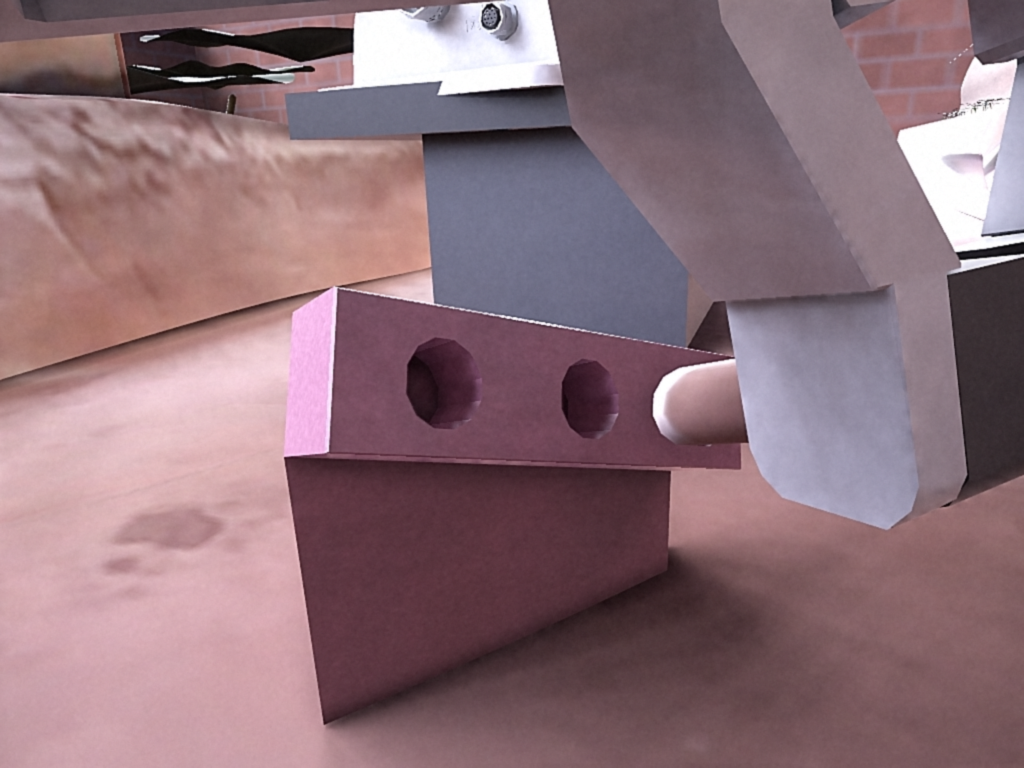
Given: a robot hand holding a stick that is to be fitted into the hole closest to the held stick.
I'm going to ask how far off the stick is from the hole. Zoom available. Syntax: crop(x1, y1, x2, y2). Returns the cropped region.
crop(530, 260, 840, 570)
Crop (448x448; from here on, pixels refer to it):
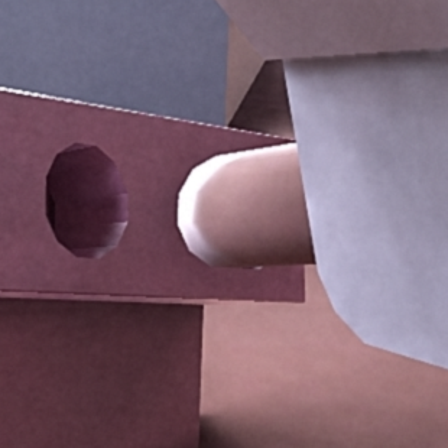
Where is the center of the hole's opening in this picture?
(87, 200)
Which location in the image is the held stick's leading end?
(225, 212)
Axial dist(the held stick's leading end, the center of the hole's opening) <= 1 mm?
No
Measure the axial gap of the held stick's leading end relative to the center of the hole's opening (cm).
2.17
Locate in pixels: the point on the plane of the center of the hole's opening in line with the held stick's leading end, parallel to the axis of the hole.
(93, 226)
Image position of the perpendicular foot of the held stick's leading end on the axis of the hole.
(219, 181)
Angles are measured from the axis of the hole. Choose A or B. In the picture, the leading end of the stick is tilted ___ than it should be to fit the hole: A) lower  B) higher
B
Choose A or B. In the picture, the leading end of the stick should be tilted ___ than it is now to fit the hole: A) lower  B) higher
A
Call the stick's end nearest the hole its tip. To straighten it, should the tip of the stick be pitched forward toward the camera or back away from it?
The tip should be pitched forward toward the camera.
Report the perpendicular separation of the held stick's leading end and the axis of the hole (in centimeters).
0.33
